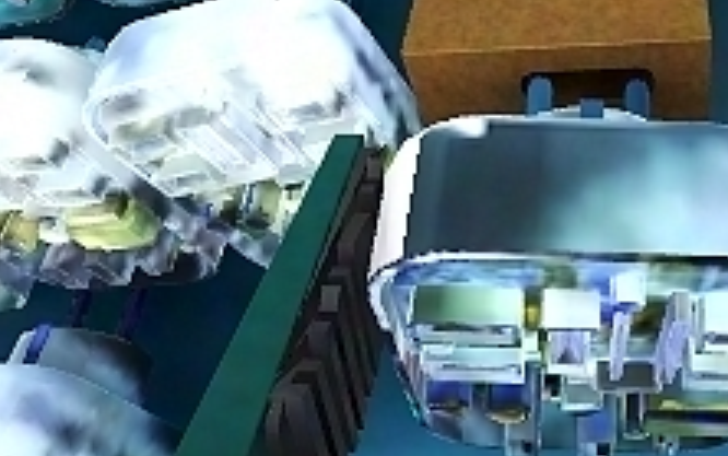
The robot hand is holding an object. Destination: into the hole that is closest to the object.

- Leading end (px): (588, 81)
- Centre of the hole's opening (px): (587, 85)
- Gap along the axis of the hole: 1 mm
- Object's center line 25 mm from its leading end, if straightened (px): (585, 180)
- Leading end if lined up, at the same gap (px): (587, 89)
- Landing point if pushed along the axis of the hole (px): (588, 77)
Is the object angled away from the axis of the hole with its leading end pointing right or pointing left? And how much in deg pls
1° left
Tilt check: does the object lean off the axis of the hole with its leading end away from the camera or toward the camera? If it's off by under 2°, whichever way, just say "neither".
Toward
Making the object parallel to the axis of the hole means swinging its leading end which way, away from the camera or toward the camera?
Away
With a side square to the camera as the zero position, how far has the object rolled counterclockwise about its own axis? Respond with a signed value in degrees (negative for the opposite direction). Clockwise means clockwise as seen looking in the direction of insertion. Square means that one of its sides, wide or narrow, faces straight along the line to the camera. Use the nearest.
-2
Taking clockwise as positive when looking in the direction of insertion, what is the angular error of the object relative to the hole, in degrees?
7°
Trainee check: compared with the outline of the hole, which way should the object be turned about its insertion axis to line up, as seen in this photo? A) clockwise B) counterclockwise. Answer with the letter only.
B
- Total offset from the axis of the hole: 2 mm
